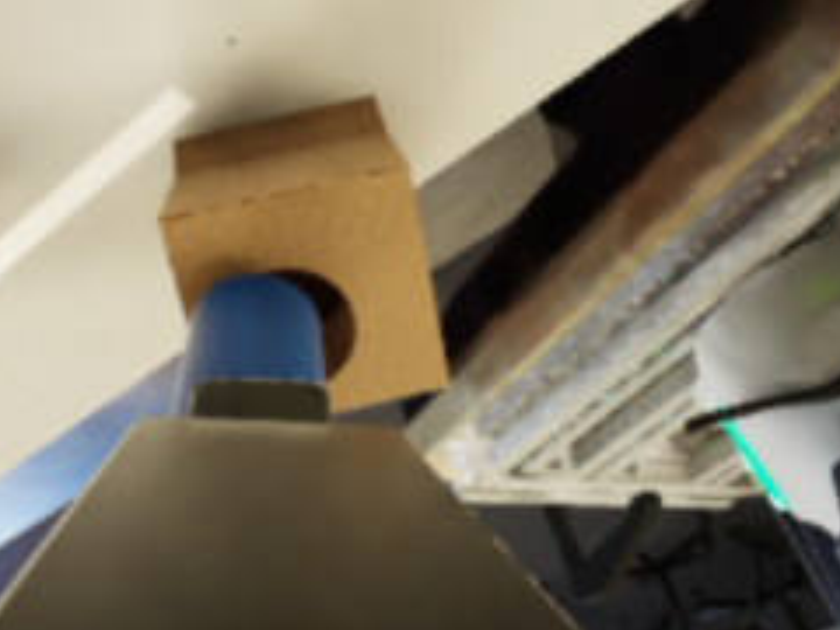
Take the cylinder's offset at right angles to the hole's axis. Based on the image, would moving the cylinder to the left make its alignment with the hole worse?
Yes

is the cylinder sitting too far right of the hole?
no

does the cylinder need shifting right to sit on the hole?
yes
